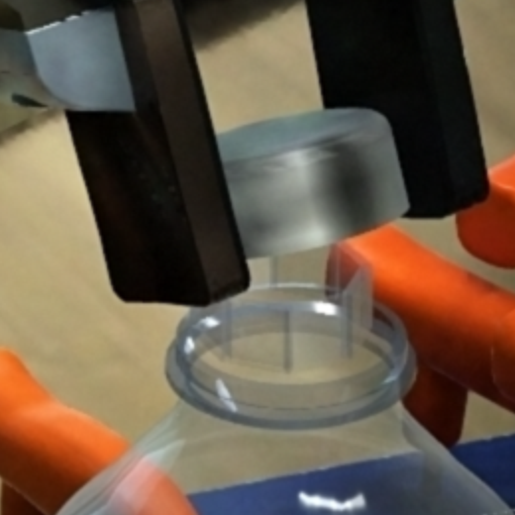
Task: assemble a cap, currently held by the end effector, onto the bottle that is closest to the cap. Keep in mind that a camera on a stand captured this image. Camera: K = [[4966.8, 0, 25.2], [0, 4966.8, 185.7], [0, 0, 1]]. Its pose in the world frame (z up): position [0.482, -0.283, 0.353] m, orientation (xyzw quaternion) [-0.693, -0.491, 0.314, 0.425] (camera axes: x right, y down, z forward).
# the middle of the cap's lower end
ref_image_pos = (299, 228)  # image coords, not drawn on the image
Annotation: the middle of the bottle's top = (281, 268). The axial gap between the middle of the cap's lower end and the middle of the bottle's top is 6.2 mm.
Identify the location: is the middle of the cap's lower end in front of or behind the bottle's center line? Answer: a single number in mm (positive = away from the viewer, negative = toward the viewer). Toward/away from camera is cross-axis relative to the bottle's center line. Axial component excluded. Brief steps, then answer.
Leading end at (299, 228), bottle at (281, 268)
Gap along the axis ≈ 6.2 mm
Pushed straight on, it lands at (299, 274)
Its miss has a component of 5.8 px toward the viewer
Scale that way ≈ 3.86 px/mm
Offset = 5.8 / 3.86 = 1.5 mm
Final answer: -1.5

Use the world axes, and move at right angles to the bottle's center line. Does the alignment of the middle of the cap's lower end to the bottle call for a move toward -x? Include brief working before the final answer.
Move to the right ≈ -2.1 mm, along [0.37, 0.93, 0.00]
Move away from the viewer ≈ 1.5 mm, along [-0.93, 0.37, 0.00]
x: -2.1 × 0.37 + 1.5 × -0.93 = -2.2 mm
Final answer: yes

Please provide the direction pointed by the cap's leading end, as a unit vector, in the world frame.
[0.32, 0.11, -0.94]

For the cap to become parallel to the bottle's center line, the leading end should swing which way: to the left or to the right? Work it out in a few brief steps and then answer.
Leading end at (299, 228)
10 mm back along its center line: (281, 146)
If it were straight, that would be at (300, 151)
The difference has a component of 18.7 px to the left
At about 8.55 px/mm, that's 18.7 / 8.55 = 2.2 mm
Its tail end leans asin(2.2 / 10) = 13° that way, so its leading end points to the right
Final answer: left

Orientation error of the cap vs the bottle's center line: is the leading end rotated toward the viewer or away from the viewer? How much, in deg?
toward, 15°

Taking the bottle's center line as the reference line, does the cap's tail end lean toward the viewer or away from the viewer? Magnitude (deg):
away, 15°

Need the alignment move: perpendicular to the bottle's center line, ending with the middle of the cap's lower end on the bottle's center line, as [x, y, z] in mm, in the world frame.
[-2.2, -1.4, 0.0]

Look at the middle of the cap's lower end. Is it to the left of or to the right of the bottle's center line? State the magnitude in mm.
right, 2.1 mm

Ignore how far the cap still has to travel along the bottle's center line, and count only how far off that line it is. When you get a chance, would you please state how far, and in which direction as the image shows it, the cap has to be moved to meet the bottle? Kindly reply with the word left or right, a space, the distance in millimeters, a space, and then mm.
left 2.1 mm
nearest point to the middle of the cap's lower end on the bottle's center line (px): (281, 222)
